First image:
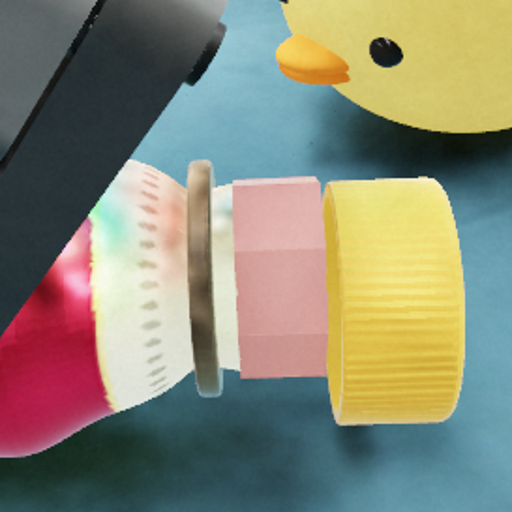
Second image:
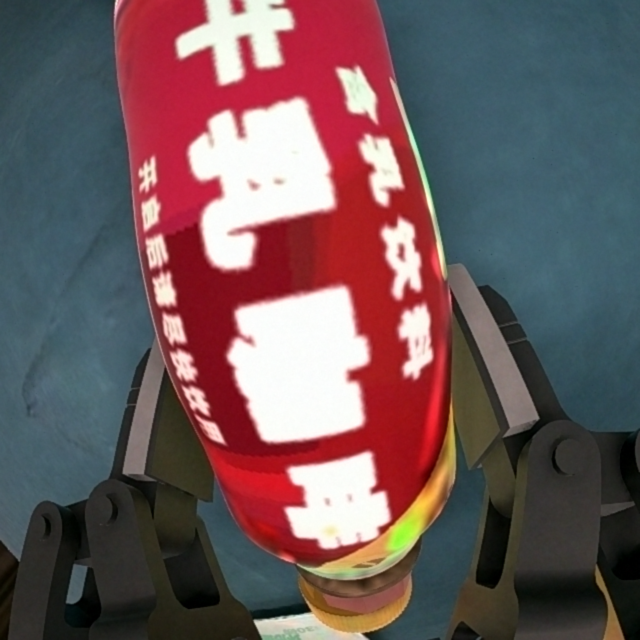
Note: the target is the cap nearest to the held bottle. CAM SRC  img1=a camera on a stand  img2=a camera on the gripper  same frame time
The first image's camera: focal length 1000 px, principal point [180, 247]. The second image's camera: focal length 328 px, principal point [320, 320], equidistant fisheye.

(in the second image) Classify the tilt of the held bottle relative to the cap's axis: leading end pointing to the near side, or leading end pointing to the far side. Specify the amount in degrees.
0°
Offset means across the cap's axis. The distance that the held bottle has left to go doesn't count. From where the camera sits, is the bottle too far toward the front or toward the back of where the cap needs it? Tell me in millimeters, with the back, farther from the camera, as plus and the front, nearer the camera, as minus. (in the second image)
-4 mm
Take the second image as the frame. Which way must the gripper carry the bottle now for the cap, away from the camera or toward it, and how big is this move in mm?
Away from the camera, 4 mm.
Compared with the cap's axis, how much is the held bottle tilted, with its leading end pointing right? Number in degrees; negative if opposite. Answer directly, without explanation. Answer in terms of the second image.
0
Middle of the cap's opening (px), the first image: [331, 302]
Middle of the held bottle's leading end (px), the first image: [320, 273]
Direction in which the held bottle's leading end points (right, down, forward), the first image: [1.00, -0.04, -0.08]
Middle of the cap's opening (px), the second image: [353, 569]
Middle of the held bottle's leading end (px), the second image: [364, 573]
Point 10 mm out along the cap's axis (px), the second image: [348, 553]
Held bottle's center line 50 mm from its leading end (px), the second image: [336, 457]
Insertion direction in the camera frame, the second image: [0.21, 0.95, 0.22]
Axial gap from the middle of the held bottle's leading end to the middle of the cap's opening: 1 mm
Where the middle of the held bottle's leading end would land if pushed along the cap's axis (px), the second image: [364, 575]
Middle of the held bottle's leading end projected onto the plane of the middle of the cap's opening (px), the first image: [329, 273]
